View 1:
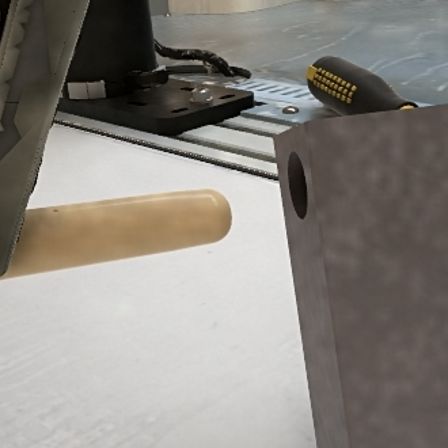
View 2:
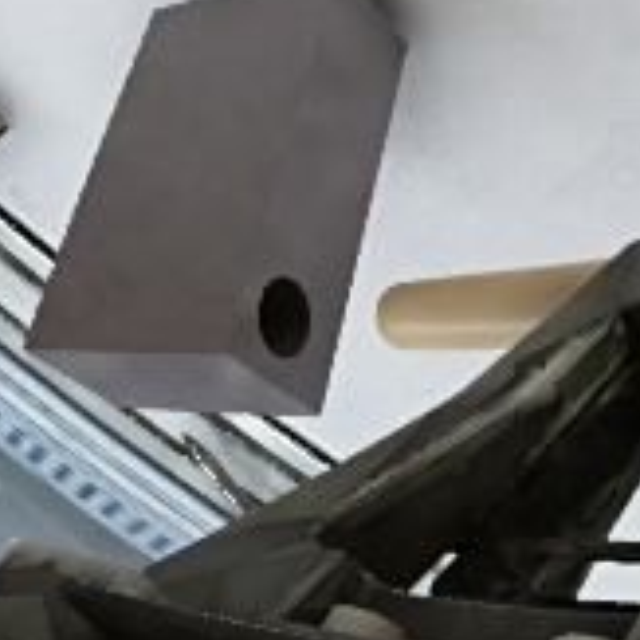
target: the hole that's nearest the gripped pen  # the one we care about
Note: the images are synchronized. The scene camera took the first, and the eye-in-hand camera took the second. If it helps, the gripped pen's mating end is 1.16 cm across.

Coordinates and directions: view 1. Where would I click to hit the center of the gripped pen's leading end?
(230, 213)
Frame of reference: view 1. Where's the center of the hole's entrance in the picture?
(297, 185)
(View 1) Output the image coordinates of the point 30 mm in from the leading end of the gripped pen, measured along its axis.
(67, 236)
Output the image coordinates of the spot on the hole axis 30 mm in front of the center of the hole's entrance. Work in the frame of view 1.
(131, 208)
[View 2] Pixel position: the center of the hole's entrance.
(285, 317)
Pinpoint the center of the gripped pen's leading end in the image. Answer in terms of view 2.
(383, 317)
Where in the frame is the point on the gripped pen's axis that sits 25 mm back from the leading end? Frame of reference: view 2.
(535, 307)
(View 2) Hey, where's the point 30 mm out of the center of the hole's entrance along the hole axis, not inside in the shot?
(463, 308)
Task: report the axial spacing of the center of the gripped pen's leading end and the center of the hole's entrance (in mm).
11.6 mm
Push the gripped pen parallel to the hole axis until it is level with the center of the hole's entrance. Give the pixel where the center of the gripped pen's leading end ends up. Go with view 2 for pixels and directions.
(320, 320)
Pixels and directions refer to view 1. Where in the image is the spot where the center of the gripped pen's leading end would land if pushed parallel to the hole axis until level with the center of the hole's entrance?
(289, 204)
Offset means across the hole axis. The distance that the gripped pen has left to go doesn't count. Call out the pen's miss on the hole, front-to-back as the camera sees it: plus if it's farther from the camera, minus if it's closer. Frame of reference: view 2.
+8.8 mm
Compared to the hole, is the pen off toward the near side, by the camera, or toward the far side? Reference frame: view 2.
Toward the far side, 8.8 mm.
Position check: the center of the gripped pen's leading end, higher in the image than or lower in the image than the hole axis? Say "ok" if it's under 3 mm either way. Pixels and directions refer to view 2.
ok
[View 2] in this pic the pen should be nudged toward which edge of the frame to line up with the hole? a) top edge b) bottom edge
a
